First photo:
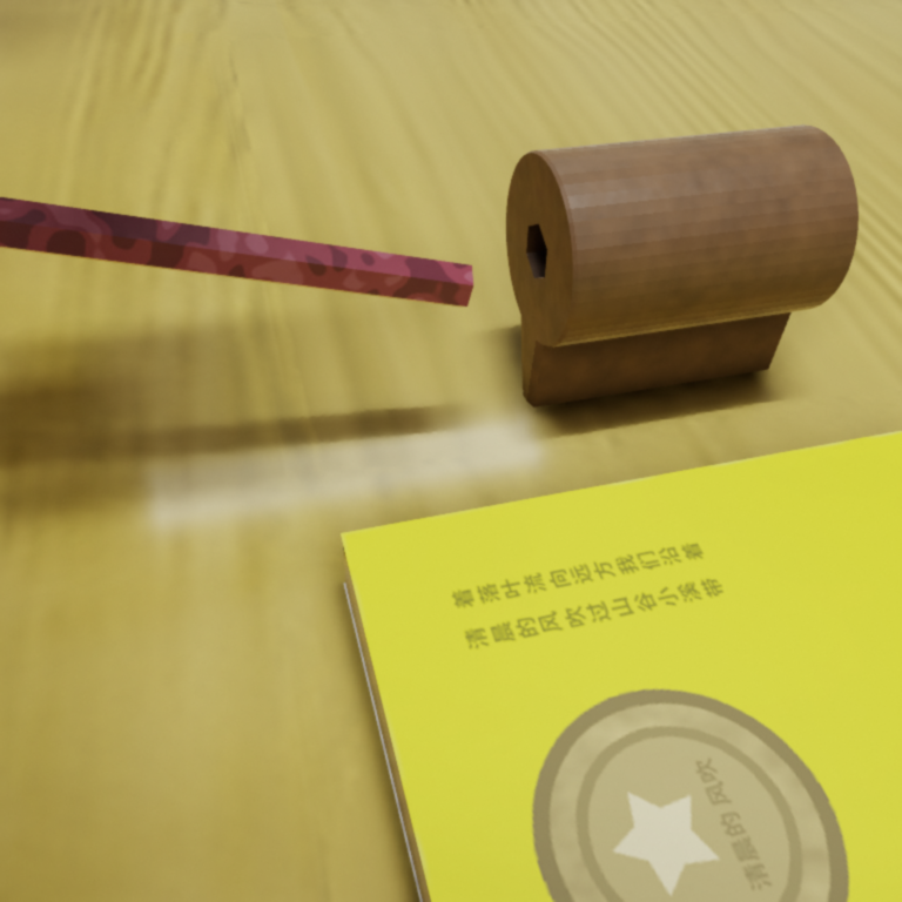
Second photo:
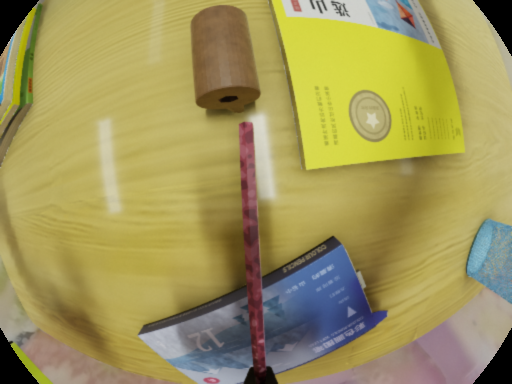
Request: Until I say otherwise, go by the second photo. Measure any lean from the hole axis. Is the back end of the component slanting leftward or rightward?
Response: It slants leftward.
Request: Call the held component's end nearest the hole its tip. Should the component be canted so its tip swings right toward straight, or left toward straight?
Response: Left
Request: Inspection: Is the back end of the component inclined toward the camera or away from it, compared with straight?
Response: The back end is inclined 13.4° toward the camera.
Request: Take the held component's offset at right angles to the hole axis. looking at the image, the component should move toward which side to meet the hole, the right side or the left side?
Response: the left side
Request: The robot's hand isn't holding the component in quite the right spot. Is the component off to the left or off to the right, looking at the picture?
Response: It's off to the right.
